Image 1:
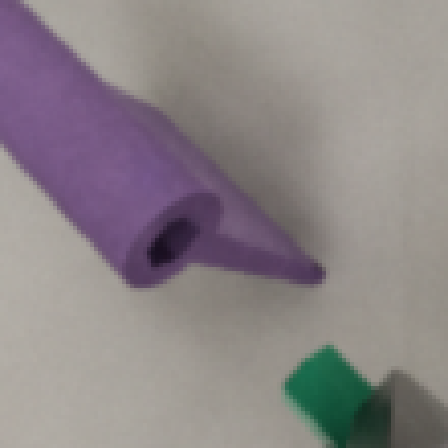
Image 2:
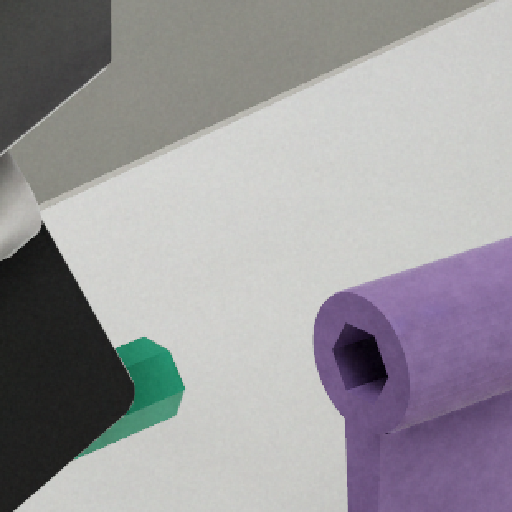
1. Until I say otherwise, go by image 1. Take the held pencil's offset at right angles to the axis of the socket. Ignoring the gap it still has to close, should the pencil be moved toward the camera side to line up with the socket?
No
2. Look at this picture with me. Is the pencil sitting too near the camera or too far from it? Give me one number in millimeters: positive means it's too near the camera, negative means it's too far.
+8.0 mm
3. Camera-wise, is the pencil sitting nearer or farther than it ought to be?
nearer
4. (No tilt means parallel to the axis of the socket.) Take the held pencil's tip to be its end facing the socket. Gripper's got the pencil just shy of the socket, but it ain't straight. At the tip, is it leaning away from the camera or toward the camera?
Toward
